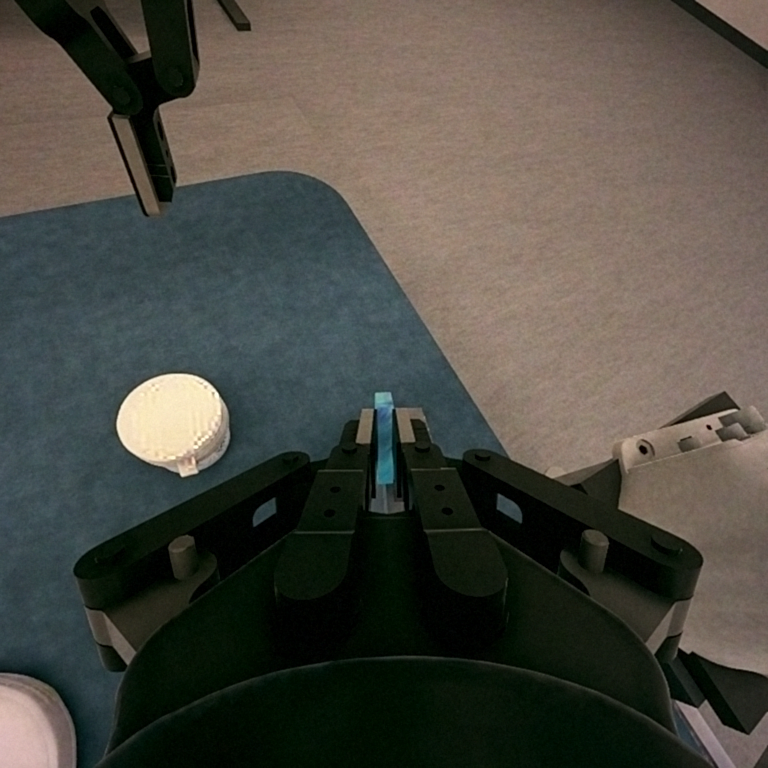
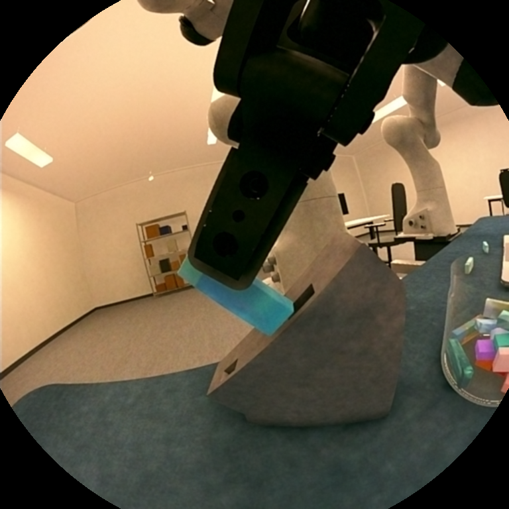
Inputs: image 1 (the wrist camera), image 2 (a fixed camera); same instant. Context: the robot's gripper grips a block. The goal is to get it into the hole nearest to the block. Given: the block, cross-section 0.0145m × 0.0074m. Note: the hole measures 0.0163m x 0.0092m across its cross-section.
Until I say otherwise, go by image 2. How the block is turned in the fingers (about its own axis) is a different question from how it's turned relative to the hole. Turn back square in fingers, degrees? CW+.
+4°
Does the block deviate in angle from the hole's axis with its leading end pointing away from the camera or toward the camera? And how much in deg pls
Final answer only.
0°
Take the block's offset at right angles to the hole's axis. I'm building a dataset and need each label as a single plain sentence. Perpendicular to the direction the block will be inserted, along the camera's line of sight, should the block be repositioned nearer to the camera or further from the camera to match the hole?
It should be repositioned further from the camera.
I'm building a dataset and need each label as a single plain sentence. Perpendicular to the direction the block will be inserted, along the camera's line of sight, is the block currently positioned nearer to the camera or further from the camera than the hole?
It is positioned nearer to the camera.
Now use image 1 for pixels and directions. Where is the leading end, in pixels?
x=384, y=474
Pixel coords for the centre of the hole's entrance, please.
x=402, y=490
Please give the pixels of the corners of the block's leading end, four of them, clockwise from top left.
x=375, y=466, x=390, y=465, x=393, y=483, x=377, y=484
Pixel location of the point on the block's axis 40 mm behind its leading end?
x=384, y=402
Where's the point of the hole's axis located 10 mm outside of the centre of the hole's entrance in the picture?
x=402, y=473
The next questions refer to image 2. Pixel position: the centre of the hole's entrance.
x=300, y=301
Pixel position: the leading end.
x=281, y=319
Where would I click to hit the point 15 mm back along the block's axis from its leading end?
x=249, y=298
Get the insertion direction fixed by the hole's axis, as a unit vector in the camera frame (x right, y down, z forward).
[0.81, 0.58, 0.06]
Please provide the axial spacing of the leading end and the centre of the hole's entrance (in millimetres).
4 mm
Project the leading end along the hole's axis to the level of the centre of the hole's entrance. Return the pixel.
x=290, y=324
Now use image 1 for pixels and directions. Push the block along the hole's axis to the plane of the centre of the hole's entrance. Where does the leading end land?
x=384, y=481
